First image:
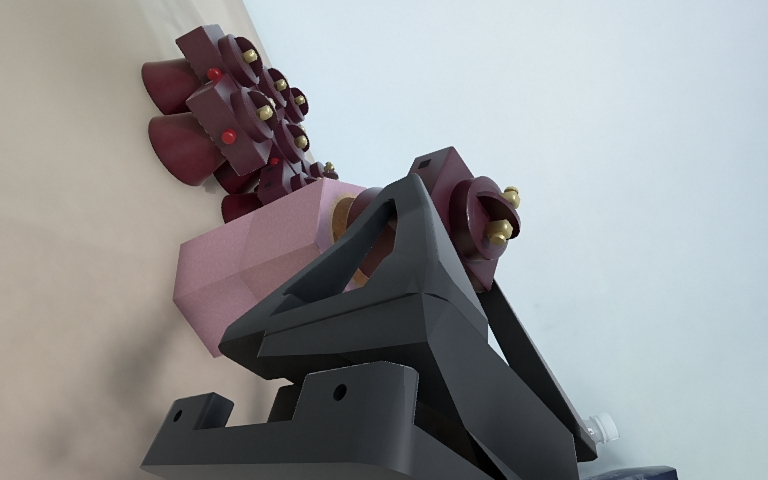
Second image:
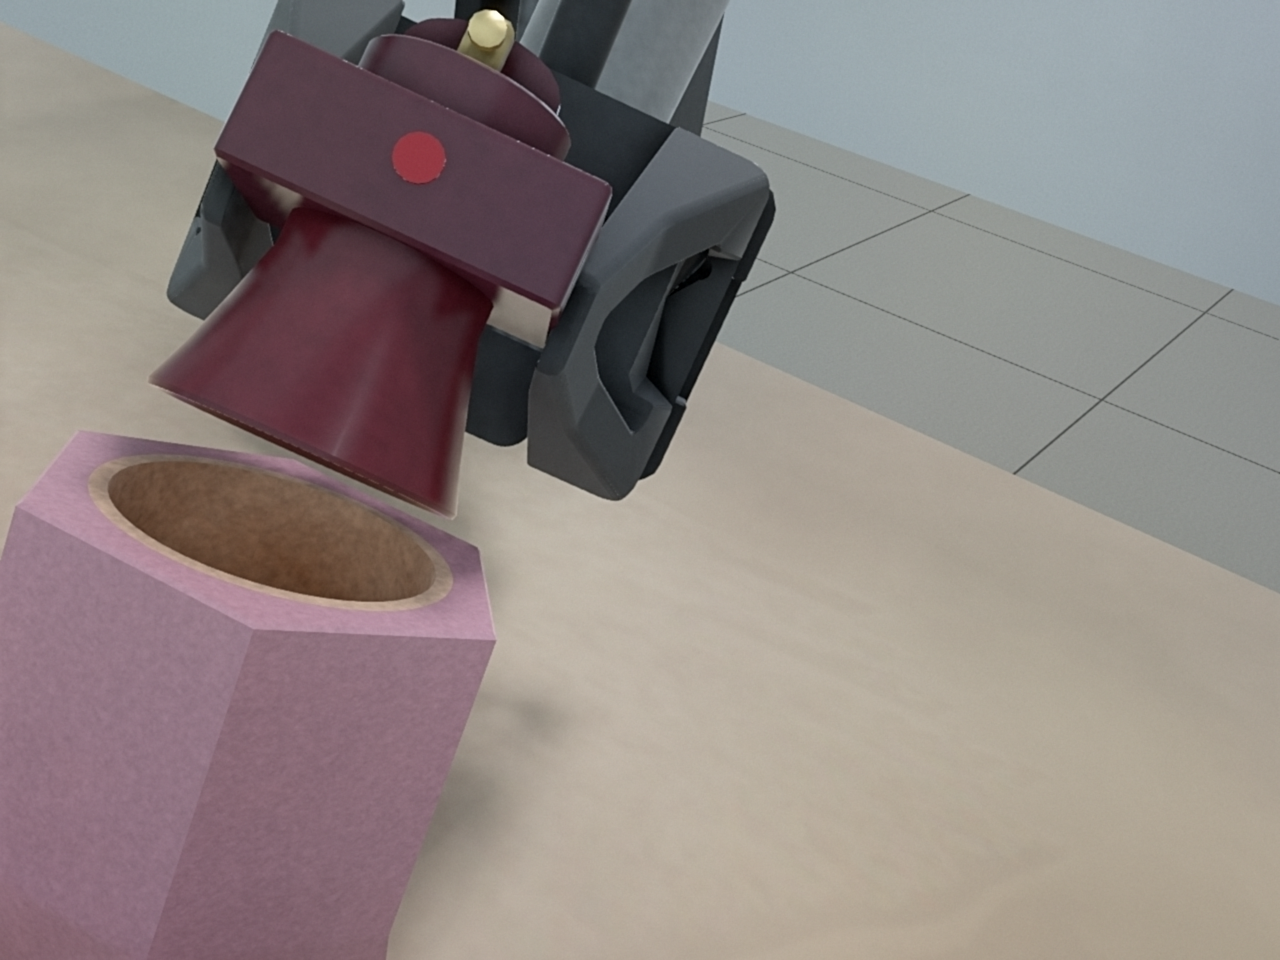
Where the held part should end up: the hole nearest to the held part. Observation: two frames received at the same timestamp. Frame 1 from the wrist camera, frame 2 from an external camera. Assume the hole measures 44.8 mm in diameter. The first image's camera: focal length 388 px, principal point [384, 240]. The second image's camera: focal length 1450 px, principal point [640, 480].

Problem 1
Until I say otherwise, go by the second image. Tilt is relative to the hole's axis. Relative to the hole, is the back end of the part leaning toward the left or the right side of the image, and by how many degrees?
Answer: Toward the right side, 7.1 degrees
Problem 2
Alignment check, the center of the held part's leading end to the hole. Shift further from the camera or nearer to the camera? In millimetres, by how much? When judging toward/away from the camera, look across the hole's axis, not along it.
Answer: 0.1 mm further
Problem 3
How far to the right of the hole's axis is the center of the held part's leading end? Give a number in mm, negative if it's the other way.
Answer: +0.2
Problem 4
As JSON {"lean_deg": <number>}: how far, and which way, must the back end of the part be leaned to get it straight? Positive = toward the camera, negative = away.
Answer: {"lean_deg": 16.9}
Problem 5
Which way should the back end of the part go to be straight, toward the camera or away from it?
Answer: Toward the camera, by 16.9°.
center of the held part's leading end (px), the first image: [382, 235]
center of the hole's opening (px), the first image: [363, 242]
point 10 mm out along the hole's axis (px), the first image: [380, 236]
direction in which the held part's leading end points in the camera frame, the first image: [-0.72, 0.11, 0.69]
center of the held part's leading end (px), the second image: [303, 453]
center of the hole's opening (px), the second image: [277, 527]
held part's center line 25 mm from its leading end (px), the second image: [381, 286]
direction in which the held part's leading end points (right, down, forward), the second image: [-0.40, 0.91, -0.10]
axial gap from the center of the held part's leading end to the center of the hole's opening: 11.0 mm
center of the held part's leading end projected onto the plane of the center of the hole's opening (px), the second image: [279, 528]
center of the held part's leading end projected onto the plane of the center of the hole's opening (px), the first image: [362, 242]
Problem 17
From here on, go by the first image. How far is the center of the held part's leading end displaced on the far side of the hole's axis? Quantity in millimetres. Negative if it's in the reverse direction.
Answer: -0.1
